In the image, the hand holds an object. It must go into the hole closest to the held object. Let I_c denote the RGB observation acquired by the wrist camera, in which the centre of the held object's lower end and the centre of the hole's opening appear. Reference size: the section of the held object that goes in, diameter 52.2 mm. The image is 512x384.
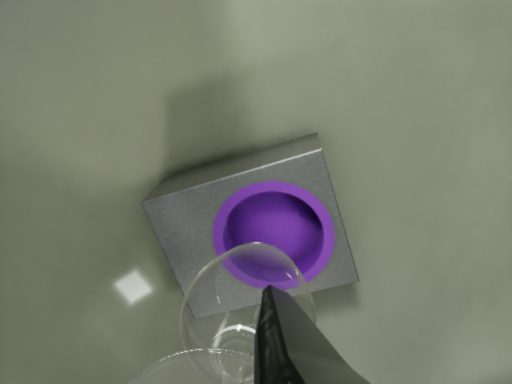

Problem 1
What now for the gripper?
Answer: Swing the object's back end 14.2 deg farther from the camera, pivoting on its leading end. Move the object 6 mm right and 24 mm closer to the camera. Then push it straight in.
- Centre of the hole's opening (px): [272, 238]
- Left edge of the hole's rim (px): [222, 232]
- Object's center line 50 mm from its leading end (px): [247, 324]
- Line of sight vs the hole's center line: 27.3 deg
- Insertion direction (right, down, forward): [0.08, -0.35, 0.93]
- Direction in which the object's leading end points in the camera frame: [0.08, -0.11, 0.99]
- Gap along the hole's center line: 9 mm
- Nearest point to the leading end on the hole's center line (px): [272, 247]
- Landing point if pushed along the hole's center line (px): [258, 274]
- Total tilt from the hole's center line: 14.3 deg
